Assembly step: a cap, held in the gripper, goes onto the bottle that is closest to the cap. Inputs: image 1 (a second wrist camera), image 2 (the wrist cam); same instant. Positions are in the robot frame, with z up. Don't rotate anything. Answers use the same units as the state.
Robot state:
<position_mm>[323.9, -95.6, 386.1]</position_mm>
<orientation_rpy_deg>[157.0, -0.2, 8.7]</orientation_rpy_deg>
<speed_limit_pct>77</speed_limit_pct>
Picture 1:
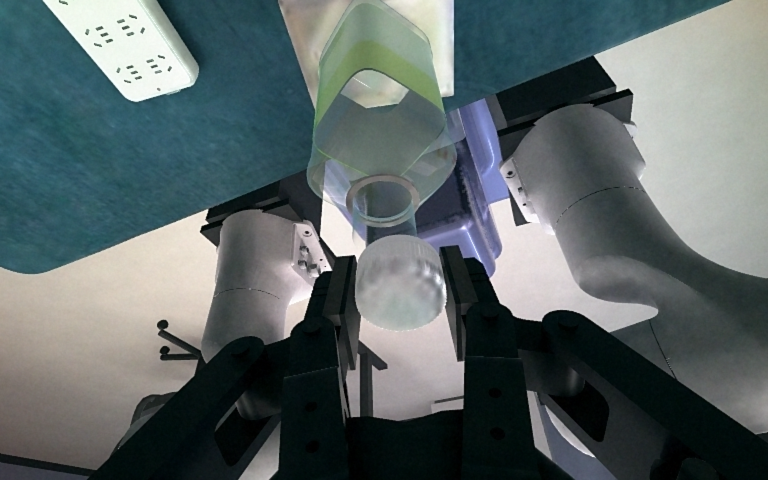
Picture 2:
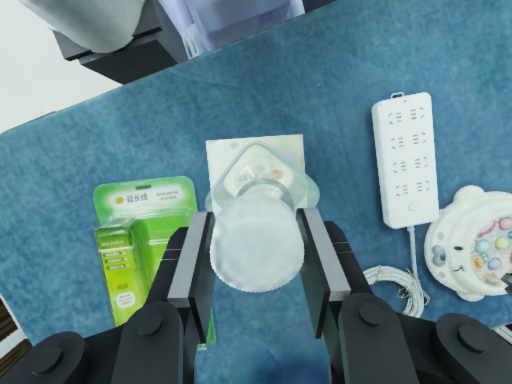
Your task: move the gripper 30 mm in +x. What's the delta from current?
[30.0, 0.0, 0.0]
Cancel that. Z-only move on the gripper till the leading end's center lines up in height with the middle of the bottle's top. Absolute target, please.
[323.9, -95.6, 351.0]
